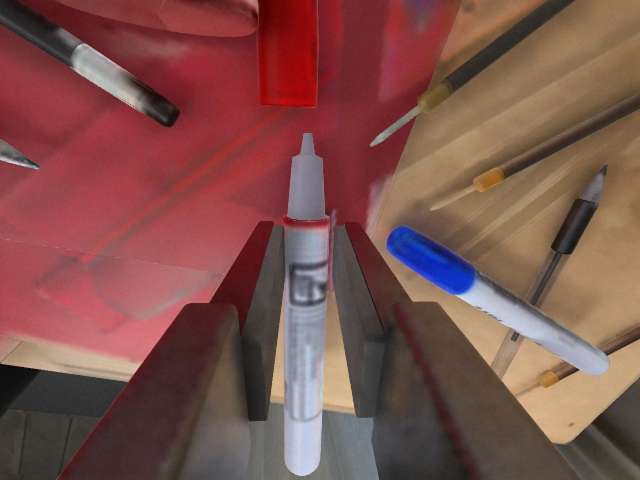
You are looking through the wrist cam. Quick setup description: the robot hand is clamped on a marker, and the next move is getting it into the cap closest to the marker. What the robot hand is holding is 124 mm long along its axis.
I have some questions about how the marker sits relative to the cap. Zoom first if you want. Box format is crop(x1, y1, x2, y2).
crop(190, 70, 380, 260)
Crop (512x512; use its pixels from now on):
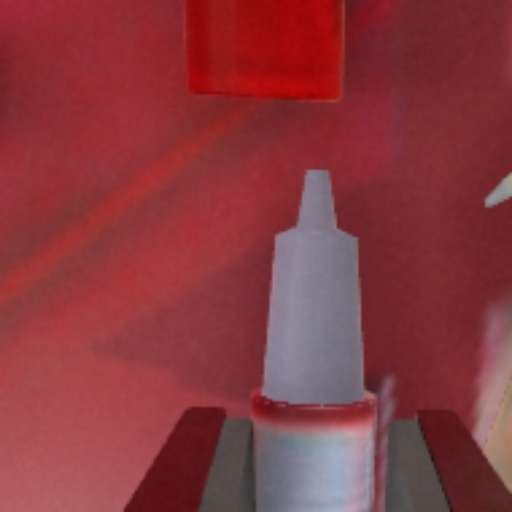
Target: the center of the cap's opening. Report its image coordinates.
(265, 98)
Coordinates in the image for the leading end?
(318, 170)
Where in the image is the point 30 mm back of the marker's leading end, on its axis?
(310, 441)
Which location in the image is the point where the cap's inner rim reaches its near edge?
(263, 98)
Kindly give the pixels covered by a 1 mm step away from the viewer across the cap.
0.3
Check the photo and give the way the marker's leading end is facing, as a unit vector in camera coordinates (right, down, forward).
[0.04, -0.96, -0.27]
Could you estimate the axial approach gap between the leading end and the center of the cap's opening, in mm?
6.8 mm
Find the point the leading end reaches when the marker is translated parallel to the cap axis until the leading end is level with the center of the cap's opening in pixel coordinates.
(320, 101)
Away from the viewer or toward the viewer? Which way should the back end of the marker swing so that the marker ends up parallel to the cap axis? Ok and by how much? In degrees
away, 9 deg
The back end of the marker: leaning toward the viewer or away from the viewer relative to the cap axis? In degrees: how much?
toward, 9 deg
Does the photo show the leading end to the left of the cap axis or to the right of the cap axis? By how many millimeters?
right, 5.7 mm
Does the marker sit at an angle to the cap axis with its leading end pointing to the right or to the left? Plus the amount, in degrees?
0 deg
